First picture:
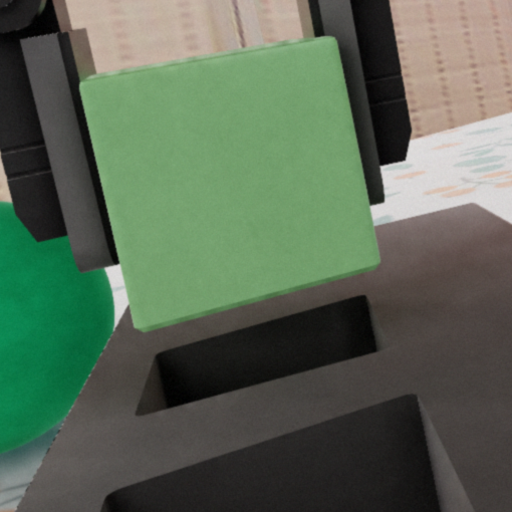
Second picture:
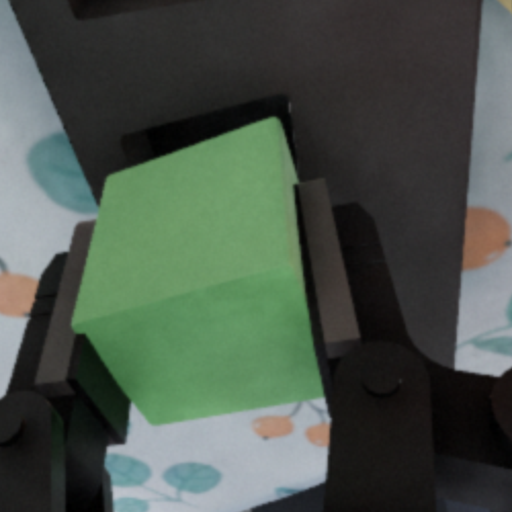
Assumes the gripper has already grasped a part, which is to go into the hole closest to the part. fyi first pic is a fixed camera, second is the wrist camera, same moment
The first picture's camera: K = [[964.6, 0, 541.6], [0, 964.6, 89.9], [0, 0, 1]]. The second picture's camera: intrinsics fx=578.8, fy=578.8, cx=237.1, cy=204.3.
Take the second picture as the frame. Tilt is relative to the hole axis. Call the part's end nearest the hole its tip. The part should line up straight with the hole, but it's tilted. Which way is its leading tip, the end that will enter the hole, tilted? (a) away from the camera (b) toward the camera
b

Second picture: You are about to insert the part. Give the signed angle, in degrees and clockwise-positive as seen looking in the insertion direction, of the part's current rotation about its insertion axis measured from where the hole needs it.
-6°

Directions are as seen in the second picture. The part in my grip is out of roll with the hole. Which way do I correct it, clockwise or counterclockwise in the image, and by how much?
Clockwise, by 6°.

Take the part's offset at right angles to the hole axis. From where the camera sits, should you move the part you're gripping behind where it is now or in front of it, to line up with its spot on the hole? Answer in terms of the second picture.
Behind

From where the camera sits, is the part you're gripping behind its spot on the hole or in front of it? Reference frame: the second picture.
In front

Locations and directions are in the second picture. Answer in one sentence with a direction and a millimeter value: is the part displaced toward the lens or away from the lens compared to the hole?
It is displaced 1.8 mm toward the lens.

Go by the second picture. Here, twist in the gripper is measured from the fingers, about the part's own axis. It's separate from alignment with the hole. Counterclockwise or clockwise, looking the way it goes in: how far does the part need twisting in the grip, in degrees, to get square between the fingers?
clockwise, 5 degrees

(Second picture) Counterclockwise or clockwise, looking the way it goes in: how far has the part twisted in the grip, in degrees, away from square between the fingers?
counterclockwise, 5 degrees

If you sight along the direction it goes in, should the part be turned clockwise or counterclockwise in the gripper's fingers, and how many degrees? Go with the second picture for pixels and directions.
Clockwise, 5 degrees
